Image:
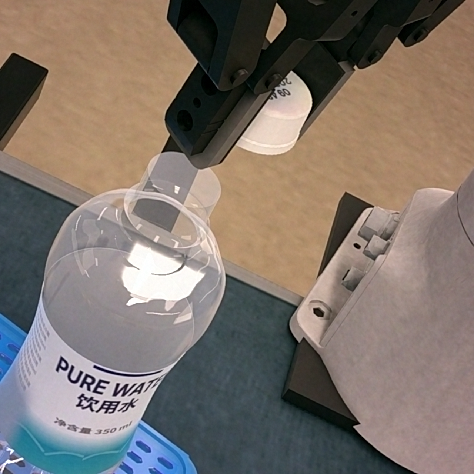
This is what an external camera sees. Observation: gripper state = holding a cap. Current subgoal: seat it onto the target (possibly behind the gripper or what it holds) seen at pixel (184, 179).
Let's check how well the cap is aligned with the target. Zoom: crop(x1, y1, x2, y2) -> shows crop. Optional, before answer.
crop(110, 40, 340, 270)
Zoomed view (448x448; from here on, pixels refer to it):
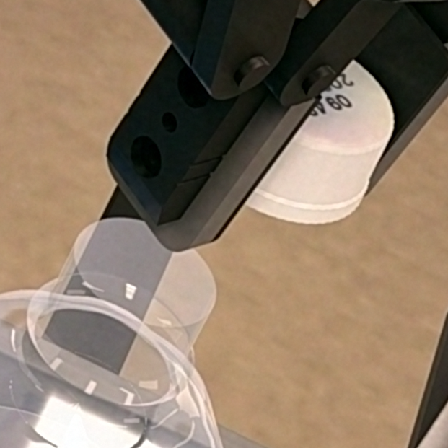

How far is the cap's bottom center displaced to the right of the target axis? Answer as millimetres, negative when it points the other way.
10

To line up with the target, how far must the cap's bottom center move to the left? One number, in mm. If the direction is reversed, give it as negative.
10

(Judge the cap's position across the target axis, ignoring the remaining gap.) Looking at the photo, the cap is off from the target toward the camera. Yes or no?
No

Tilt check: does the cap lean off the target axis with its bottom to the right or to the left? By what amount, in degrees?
1° right
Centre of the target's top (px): (145, 271)
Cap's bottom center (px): (273, 158)
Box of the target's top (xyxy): [73, 218, 216, 326]
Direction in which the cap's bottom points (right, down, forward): [-0.37, 0.69, 0.62]
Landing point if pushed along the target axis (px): (207, 282)
